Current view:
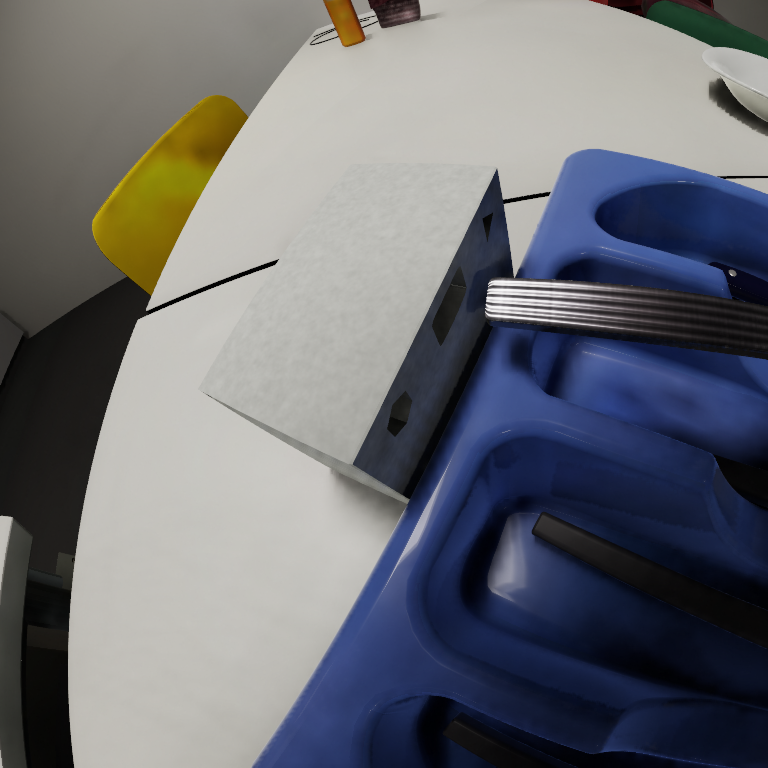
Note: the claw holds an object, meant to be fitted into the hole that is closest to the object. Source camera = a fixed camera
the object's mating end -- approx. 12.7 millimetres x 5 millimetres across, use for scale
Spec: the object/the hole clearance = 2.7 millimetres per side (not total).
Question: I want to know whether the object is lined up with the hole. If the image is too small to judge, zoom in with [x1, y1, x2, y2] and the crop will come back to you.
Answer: [390, 90, 670, 370]
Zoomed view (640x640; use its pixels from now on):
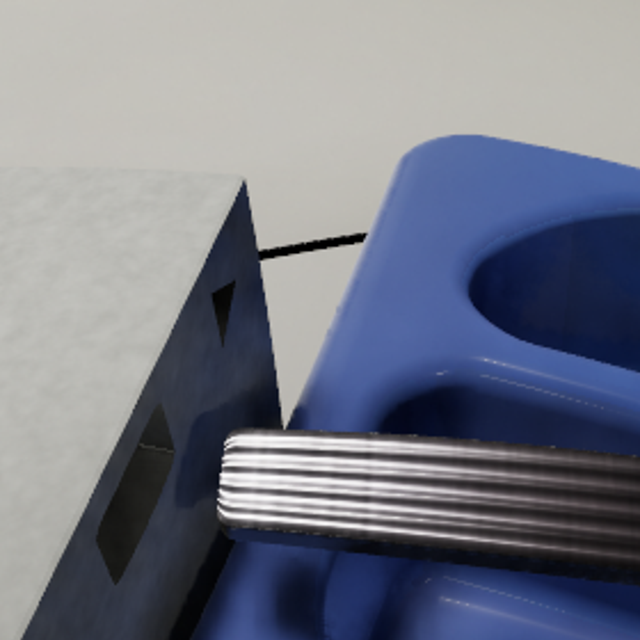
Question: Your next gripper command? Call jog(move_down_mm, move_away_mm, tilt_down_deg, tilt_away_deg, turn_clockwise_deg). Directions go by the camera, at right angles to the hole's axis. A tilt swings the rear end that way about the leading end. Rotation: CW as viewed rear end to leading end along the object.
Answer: jog(3.0, -6.4, 9, -4, 10)
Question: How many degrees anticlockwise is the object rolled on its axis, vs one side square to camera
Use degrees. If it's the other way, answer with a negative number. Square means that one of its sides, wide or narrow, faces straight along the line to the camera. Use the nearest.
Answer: -26.0
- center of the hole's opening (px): [139, 493]
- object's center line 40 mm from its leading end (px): [597, 516]
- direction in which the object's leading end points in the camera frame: [-0.89, -0.11, 0.43]
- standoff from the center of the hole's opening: 6.9 mm
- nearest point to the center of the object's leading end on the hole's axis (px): [201, 507]
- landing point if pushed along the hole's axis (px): [165, 470]
